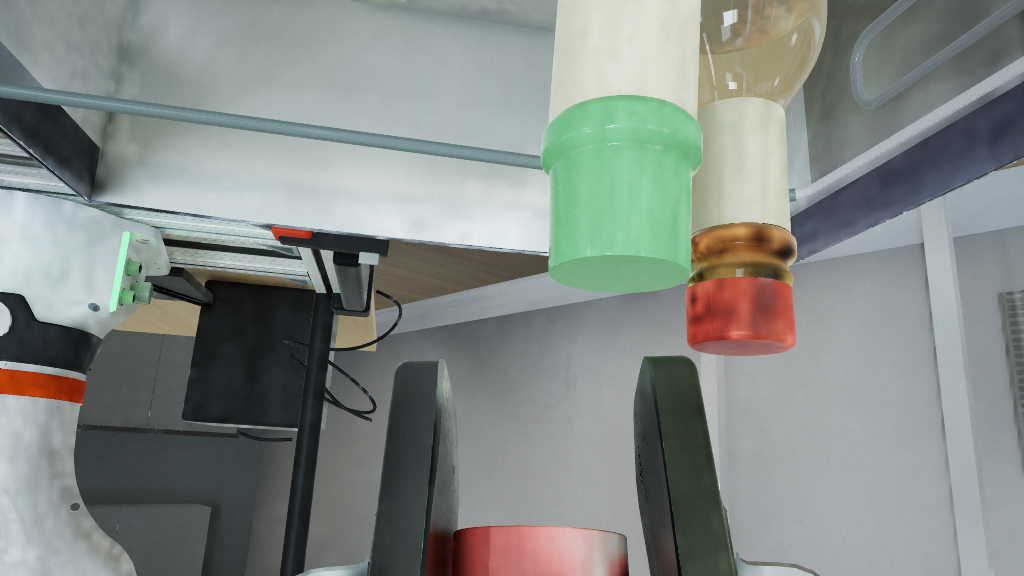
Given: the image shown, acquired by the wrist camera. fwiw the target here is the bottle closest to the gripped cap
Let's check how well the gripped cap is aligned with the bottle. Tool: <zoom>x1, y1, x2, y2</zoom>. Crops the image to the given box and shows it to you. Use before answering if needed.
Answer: <zoom>260, 26, 810, 576</zoom>
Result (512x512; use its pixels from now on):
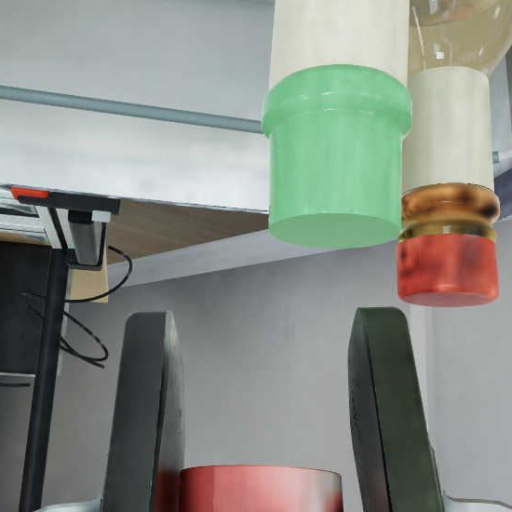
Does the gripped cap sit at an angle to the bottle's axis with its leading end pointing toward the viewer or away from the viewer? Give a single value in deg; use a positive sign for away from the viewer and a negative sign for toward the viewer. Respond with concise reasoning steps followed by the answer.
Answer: If it were straight, the gripped cap would be seen about 96° from end-on
It's seen about 85° from end-on
Its tail end leans 96 - 85 = 11° toward the viewer, so its leading end points away from the viewer
Answer: 11
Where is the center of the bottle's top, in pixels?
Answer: (333, 233)
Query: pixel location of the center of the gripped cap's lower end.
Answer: (260, 473)
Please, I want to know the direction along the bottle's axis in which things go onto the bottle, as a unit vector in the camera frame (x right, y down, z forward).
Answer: [0.05, -0.97, 0.25]
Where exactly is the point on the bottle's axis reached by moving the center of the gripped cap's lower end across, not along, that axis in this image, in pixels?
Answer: (331, 479)
